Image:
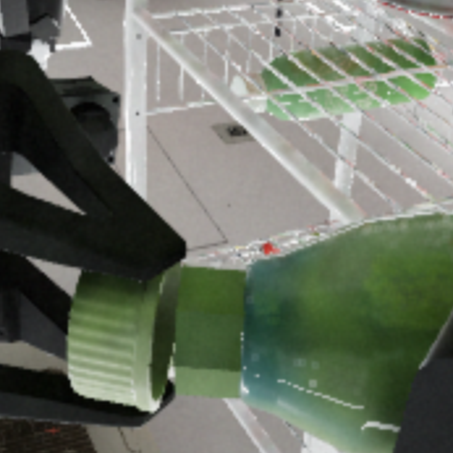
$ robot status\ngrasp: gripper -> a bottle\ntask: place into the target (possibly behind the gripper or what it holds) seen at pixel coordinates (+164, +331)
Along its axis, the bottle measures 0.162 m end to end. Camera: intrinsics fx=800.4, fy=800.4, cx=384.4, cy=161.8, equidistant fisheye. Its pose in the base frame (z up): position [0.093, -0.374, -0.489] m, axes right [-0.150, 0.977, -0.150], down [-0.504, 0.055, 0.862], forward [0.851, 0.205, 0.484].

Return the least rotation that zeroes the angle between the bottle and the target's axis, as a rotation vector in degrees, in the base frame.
[0, 0, 6]
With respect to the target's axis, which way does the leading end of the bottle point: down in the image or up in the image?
Down
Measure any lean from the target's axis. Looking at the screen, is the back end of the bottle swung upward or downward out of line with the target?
upward
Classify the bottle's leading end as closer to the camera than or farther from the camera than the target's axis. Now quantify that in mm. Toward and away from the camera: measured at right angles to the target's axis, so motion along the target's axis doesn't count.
Can't tell exactly from this view: probably between 13.0 mm closer and 0.0 mm. A closer look or another angle would help.
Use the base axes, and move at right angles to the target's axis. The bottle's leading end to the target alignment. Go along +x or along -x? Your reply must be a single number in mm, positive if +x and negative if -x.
0.3
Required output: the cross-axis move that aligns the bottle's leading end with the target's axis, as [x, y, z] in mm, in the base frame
[0.3, 0.0, 2.4]
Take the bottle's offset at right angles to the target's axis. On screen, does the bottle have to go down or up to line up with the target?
Down
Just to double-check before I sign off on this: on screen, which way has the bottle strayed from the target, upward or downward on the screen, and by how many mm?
Upward, 1.6 mm
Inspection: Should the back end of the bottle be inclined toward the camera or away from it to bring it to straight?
The back end should be inclined 4° toward the camera.
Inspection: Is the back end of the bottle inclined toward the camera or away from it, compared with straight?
The back end is inclined 4° away from the camera.
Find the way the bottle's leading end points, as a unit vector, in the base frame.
[0.05, -1.00, 0.00]
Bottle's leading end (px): [180, 325]
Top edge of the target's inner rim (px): [174, 260]
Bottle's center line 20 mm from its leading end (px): [282, 333]
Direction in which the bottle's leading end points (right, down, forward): [-0.98, -0.08, -0.16]
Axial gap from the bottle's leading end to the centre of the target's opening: 3.2 mm
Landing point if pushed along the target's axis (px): [164, 323]
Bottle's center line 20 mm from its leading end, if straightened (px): [281, 340]
